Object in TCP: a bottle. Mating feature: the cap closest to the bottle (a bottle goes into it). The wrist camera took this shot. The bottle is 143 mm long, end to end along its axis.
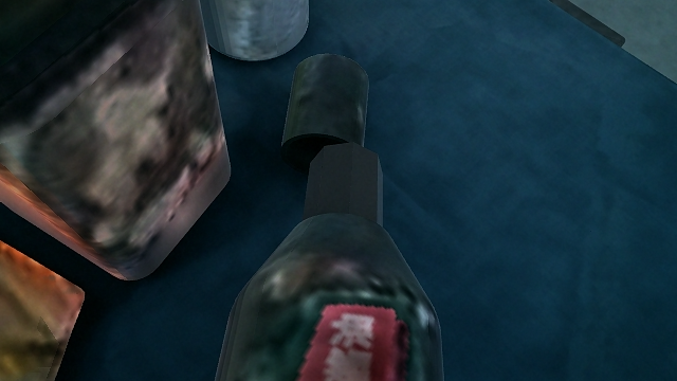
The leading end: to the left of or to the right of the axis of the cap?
Right

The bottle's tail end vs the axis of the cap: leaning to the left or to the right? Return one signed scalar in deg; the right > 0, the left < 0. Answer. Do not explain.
0

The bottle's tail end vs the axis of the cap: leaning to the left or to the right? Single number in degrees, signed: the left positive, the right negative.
0

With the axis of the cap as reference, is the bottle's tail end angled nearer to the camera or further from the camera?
Nearer

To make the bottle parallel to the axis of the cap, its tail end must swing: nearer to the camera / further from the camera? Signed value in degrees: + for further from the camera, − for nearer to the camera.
13

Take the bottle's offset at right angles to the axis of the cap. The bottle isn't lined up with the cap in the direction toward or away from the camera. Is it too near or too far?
Too near

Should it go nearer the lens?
No

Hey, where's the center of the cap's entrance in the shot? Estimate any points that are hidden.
(321, 157)

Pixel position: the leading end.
(346, 168)

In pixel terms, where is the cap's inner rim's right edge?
(357, 161)

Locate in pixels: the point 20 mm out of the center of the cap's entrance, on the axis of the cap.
(314, 211)

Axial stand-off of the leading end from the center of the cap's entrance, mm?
9.5 mm

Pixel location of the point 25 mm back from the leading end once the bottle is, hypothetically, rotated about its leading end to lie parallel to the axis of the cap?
(338, 244)

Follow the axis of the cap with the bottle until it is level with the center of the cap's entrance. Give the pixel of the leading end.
(349, 142)

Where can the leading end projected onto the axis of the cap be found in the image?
(318, 182)

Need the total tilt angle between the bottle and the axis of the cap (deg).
13°

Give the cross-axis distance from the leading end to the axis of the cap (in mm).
13.7 mm
